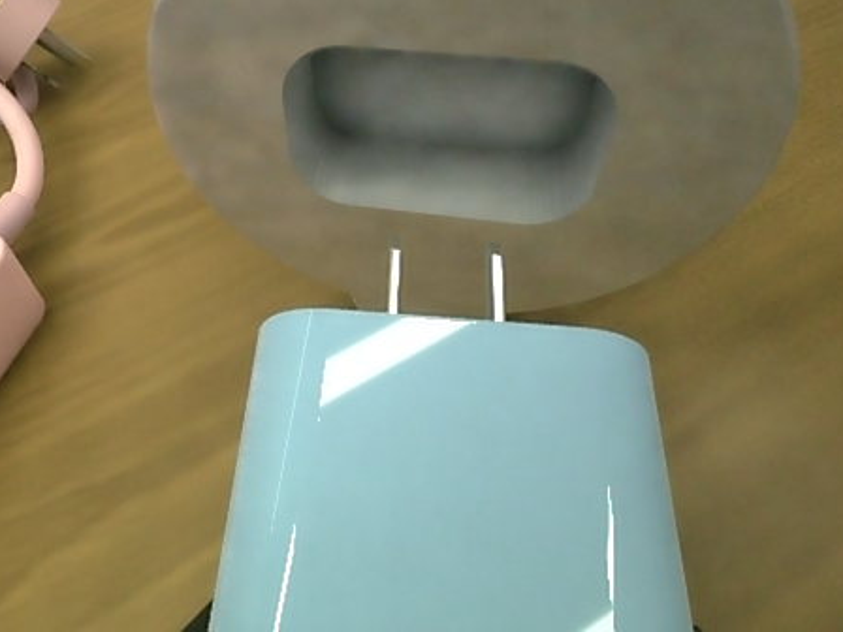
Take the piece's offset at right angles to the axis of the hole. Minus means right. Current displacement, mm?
-2.3 mm
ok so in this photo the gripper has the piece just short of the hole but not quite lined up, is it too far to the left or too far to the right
too far to the right
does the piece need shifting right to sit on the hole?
no
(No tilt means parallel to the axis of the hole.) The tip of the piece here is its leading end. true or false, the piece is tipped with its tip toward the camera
true
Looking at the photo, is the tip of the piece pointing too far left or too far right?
It's pointing too far left.
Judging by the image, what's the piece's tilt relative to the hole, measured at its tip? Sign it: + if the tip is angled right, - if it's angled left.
-5°
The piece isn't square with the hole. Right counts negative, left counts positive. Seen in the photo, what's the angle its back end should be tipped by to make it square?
5°
